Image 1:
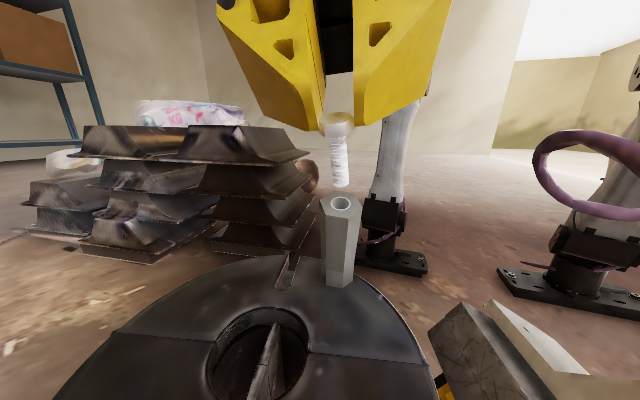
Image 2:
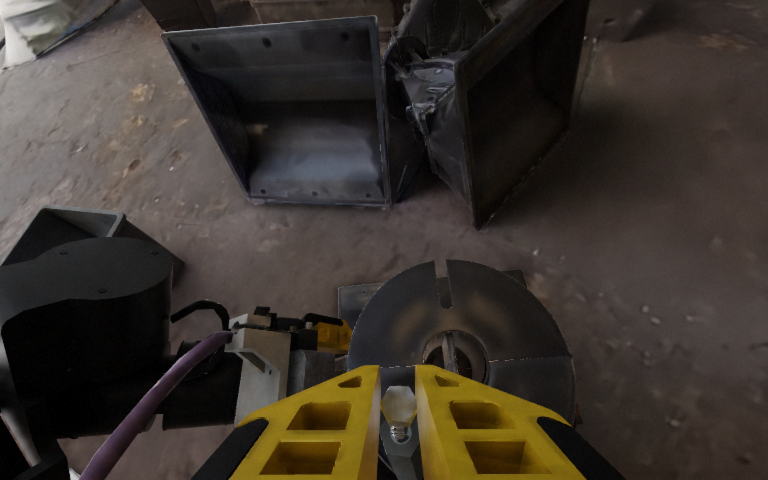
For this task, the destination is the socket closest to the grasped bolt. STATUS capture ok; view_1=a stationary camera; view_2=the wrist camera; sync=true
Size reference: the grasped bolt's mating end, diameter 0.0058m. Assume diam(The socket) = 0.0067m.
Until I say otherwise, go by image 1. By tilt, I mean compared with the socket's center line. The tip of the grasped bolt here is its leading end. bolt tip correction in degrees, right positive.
-7
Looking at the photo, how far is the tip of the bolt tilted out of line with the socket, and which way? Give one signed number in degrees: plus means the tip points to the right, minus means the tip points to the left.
7°
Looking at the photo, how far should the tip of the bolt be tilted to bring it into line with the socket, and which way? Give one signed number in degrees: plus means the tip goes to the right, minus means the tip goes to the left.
-7°
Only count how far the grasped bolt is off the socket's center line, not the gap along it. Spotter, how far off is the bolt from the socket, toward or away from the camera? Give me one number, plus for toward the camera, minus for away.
-2 mm
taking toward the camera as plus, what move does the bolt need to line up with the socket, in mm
+2 mm
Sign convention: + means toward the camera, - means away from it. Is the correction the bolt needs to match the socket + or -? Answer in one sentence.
The correction is +.
